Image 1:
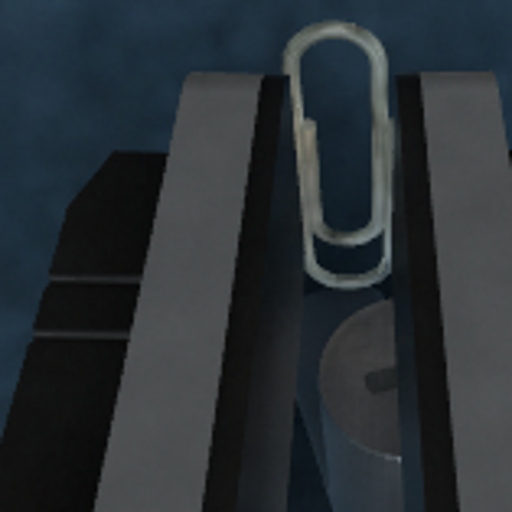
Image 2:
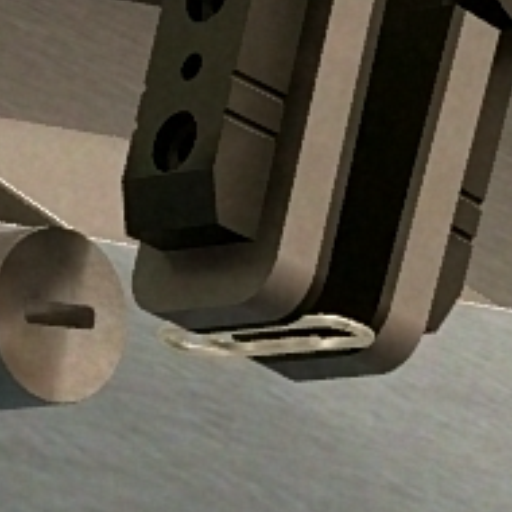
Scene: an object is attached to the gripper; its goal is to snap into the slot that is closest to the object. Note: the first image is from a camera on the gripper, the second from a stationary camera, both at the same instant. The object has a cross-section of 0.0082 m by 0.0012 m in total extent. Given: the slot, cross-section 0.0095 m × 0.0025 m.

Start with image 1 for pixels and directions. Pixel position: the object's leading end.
(350, 285)

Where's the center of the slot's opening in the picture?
(412, 372)

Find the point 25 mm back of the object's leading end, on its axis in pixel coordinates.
(342, 65)

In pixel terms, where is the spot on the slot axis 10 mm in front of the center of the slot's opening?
(414, 314)

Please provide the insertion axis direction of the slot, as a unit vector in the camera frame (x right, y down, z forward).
[0.00, 0.60, 0.80]

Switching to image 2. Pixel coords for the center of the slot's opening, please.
(60, 314)

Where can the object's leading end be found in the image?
(170, 344)

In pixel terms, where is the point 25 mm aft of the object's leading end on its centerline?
(334, 329)

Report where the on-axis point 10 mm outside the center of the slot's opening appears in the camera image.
(123, 307)

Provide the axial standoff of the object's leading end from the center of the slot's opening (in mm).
11.7 mm

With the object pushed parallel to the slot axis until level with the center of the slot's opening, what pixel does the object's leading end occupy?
(95, 351)

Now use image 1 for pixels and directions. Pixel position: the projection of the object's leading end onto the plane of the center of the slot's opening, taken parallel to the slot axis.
(354, 356)

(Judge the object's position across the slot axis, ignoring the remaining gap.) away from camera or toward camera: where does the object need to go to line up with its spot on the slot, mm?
toward camera, 2.0 mm

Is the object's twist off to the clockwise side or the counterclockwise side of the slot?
clockwise

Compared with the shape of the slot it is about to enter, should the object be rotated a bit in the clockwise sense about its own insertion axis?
No

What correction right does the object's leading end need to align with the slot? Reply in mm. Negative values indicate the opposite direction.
5.7

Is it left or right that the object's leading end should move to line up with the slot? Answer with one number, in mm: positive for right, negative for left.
5.7
